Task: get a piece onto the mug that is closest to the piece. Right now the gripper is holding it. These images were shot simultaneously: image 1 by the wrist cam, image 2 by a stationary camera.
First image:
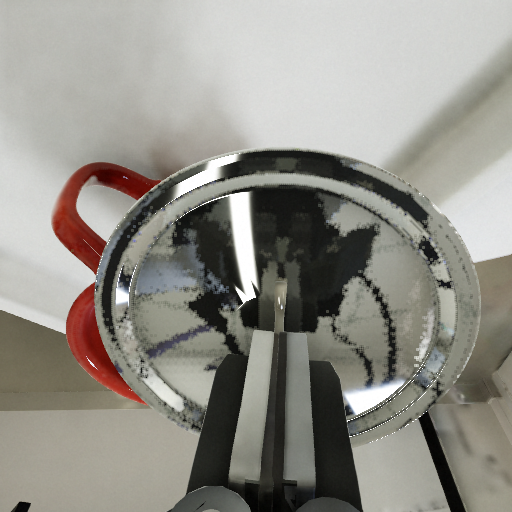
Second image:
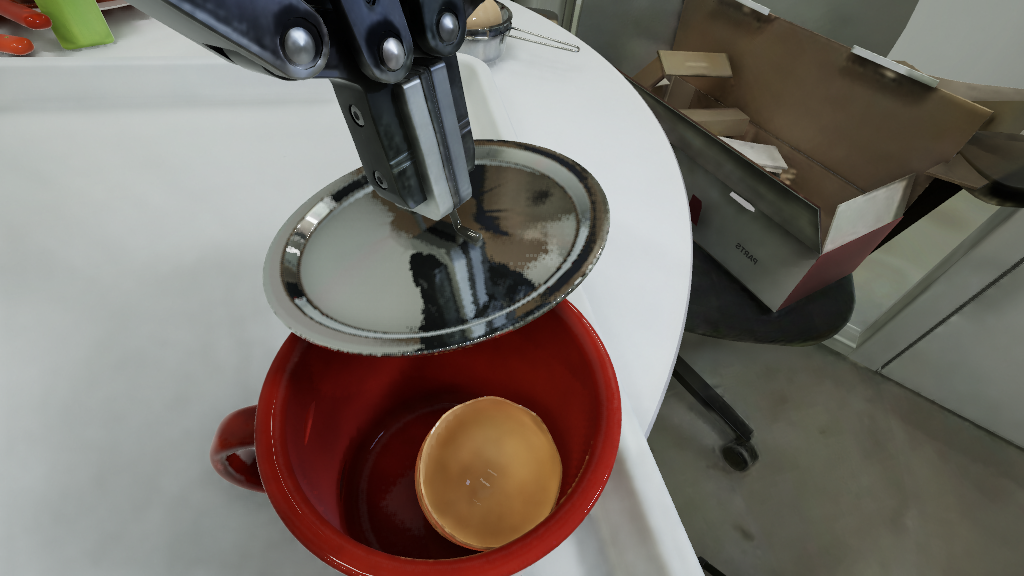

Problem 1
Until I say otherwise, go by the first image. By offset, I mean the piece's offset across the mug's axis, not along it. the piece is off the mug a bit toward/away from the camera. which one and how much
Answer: toward, 35.9 mm

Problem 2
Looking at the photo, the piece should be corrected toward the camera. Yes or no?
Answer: No

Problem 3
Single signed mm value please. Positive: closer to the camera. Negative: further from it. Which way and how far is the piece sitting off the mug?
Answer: 35.9

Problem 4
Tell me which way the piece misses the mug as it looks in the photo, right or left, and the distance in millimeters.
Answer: Right, 25.7 millimeters

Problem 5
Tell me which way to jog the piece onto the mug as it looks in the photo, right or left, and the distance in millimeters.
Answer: Left, 25.7 millimeters

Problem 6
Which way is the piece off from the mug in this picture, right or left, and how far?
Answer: Right, 25.7 mm

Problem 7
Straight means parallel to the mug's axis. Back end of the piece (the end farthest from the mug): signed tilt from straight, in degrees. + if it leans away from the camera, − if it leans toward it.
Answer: -12.2°

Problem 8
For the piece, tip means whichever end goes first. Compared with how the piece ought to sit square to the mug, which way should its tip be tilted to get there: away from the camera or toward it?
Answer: Toward it

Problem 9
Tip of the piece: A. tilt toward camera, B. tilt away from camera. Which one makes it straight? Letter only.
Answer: A

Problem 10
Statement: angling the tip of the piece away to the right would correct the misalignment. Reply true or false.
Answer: false

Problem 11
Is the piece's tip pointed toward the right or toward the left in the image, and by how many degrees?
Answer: Toward the right, 5.1°

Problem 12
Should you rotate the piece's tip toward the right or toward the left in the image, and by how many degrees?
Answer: Toward the left, 5.1°
